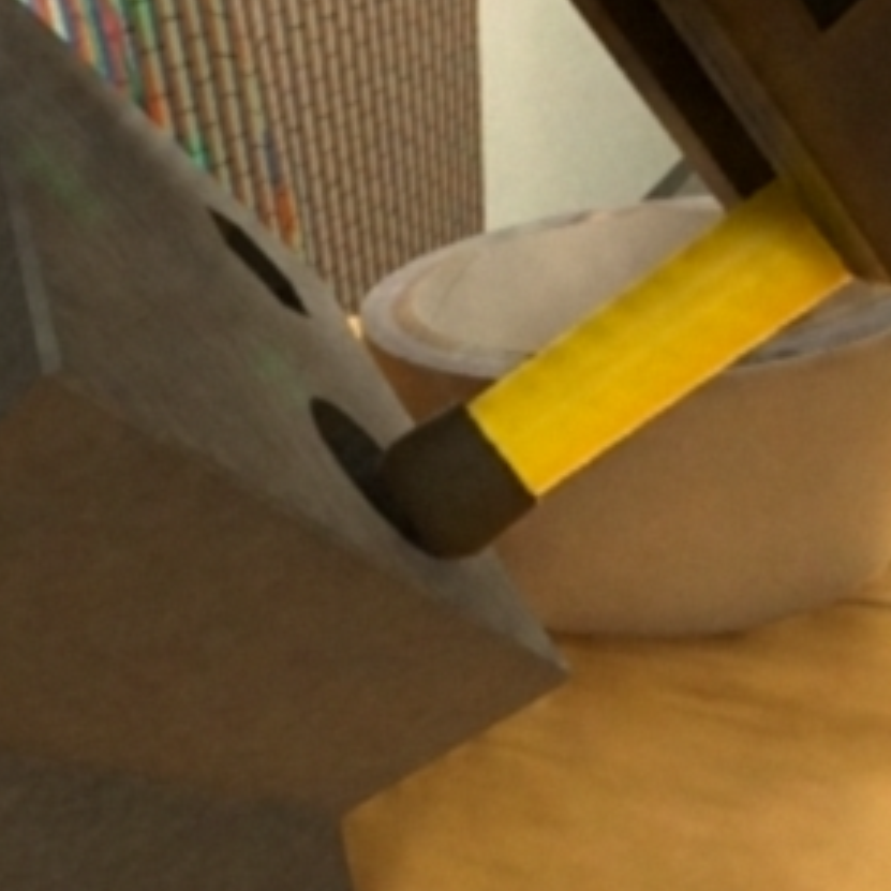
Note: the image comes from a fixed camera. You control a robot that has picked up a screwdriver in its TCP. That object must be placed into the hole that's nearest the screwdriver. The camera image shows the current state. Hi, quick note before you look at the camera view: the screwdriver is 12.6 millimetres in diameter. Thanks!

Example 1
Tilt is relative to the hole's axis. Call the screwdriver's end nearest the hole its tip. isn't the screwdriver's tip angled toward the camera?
yes
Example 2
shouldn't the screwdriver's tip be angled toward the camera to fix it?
no
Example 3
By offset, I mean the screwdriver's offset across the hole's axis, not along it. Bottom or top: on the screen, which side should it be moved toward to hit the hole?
top
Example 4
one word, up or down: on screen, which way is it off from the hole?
down
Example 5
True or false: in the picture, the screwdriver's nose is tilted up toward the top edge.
True
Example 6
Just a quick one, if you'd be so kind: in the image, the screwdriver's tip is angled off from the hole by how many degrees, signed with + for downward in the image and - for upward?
-1.9°
